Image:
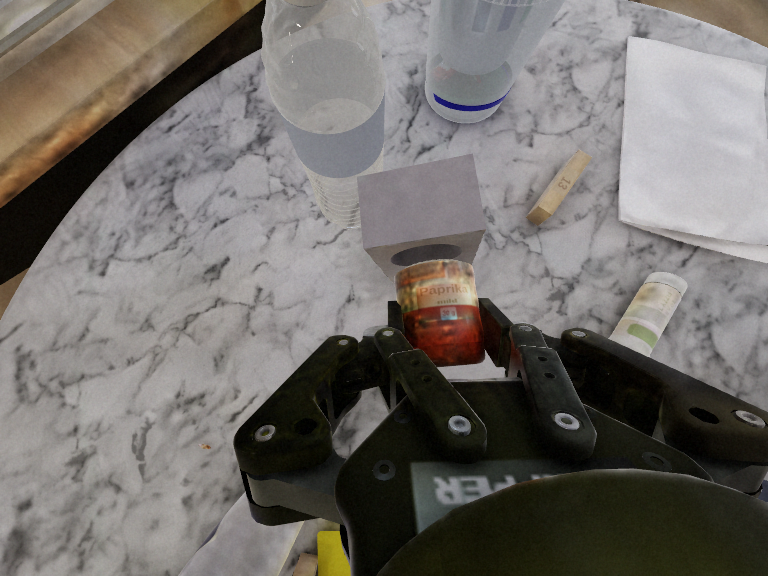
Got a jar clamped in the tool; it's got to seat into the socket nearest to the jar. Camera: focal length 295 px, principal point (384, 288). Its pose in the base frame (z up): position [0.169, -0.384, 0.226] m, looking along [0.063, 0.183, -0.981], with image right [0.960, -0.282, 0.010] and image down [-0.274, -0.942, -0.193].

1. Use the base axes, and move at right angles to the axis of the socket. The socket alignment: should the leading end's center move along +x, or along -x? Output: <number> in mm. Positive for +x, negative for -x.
0.6
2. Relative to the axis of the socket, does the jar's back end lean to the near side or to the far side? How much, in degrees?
4 degrees to the near side
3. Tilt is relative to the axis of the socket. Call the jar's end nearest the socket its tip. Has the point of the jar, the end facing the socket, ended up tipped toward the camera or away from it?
Away from it
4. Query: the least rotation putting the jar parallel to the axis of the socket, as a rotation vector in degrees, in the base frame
[4, -1, 1]
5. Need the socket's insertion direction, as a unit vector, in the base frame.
[0.19, 0.98, 0.00]
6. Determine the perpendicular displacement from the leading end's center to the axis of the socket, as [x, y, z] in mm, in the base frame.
[0.6, -0.1, -18.0]
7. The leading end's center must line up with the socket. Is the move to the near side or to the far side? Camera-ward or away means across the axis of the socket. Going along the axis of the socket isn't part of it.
Far side
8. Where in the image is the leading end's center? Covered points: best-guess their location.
(432, 269)
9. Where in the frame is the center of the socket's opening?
(425, 256)
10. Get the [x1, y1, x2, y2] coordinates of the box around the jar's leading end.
[399, 257, 466, 279]
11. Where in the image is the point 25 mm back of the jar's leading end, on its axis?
(437, 311)
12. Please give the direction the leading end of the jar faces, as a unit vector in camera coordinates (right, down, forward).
[-0.08, -0.96, 0.26]
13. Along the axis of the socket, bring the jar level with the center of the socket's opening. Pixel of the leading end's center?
(429, 247)
